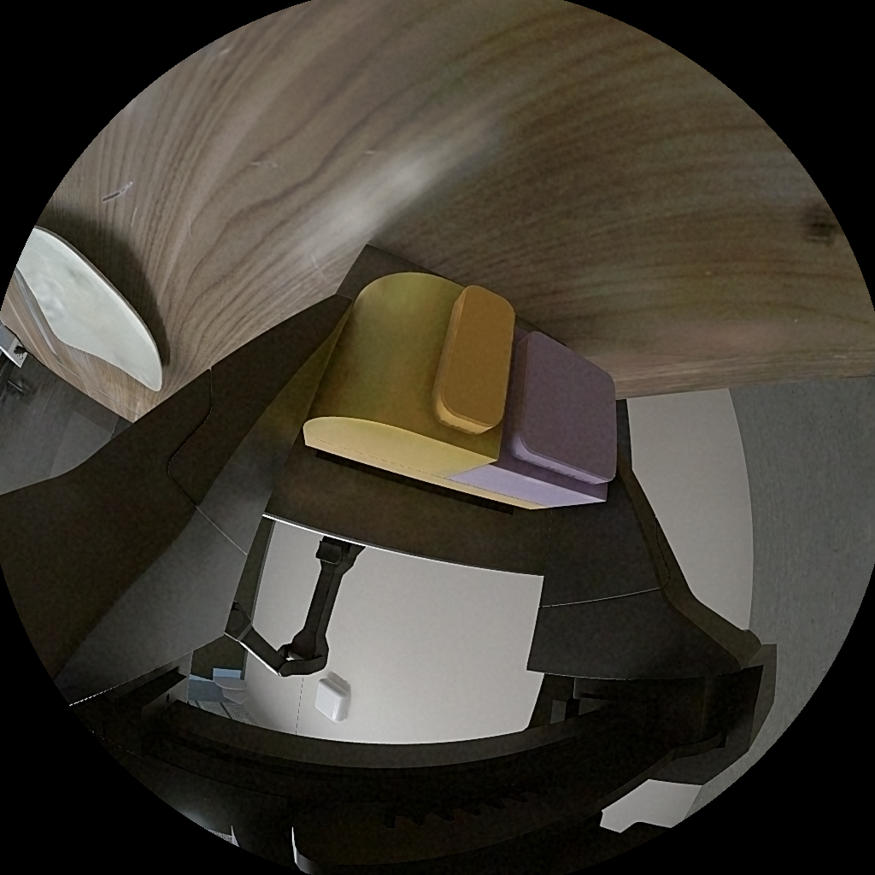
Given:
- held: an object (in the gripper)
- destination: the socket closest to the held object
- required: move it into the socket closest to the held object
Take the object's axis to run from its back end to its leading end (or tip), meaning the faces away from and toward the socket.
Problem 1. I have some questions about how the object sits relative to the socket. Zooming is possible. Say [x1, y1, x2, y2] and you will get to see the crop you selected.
[160, 250, 550, 640]
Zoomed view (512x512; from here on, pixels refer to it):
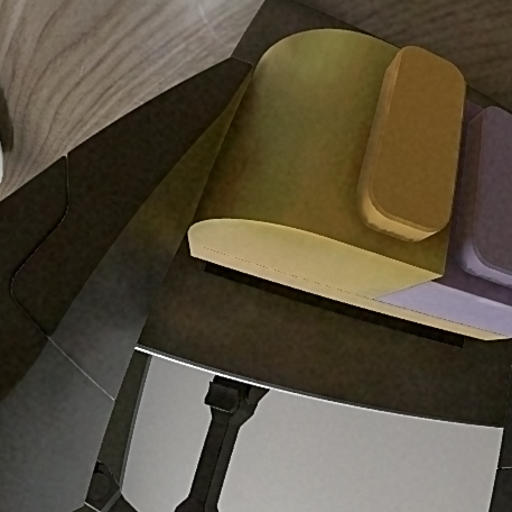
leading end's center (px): (370, 229)
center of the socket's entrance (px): (359, 247)
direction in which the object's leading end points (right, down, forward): [-0.36, 0.24, 0.90]
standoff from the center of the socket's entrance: 12 mm
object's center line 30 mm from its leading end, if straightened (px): (458, 162)
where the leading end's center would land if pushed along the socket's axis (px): (347, 247)

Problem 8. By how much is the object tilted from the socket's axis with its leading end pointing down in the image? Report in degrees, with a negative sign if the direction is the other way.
-3

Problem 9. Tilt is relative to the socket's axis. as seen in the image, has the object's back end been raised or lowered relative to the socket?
it's been lowered.

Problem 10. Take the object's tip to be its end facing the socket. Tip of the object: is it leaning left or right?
Right.

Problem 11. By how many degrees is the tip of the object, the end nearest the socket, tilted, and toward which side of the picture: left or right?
3° to the right

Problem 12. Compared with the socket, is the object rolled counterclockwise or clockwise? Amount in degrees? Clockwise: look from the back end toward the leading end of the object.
0 deg

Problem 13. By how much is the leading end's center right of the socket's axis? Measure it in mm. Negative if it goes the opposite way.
-3

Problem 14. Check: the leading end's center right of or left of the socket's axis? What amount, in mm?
left, 3 mm
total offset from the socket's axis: 3 mm
